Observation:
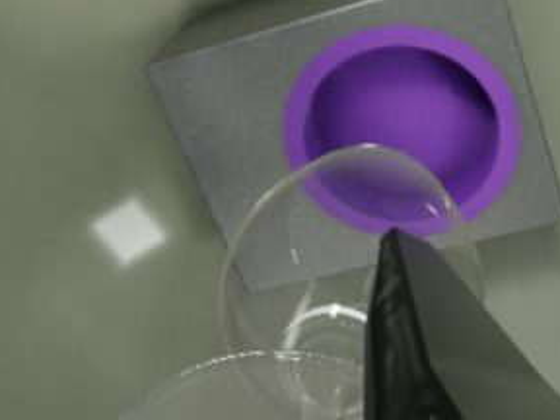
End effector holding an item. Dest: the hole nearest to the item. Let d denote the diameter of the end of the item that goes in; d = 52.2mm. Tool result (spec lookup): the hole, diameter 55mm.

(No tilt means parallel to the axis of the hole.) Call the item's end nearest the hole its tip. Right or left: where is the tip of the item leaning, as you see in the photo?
right
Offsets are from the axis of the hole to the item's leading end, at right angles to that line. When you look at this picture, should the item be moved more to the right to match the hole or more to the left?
right
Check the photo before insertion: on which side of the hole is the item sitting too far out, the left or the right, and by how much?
The left, 5.7 mm
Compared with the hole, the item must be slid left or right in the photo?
Right
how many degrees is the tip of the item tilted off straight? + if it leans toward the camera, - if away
-14.2°
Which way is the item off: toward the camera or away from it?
Away from the camera, 23.8 mm.
